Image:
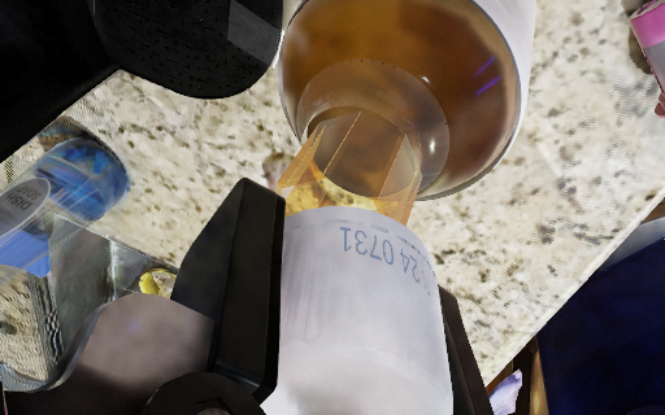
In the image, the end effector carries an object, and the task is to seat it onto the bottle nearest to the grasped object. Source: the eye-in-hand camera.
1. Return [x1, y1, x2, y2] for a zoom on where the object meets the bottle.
[130, 35, 510, 415]
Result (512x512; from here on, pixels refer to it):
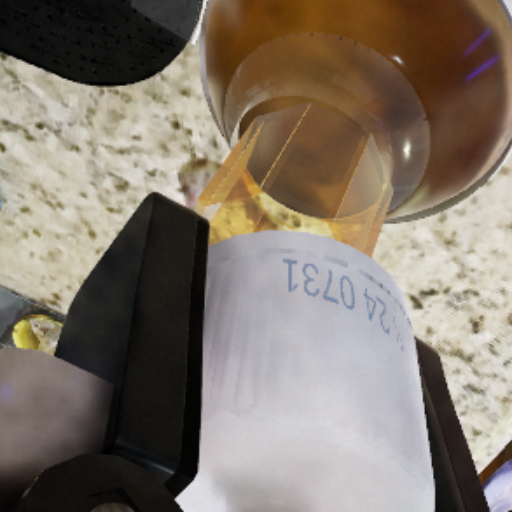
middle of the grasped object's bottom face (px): (283, 331)
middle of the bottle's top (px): (268, 264)
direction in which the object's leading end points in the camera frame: [0.07, -0.60, 0.80]
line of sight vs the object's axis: 45 deg
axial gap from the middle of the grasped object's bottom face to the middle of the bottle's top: 10.9 mm
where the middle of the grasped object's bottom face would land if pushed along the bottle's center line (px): (308, 274)
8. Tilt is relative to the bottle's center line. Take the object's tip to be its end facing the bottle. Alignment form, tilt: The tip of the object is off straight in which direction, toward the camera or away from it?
The tip is off straight by 5° away from the camera.
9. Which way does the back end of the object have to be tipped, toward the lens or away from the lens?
Away from the lens
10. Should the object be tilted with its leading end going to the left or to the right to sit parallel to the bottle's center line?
right
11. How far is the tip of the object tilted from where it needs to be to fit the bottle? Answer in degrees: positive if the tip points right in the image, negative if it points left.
-13°
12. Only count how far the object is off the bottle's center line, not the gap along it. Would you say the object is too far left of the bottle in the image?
No
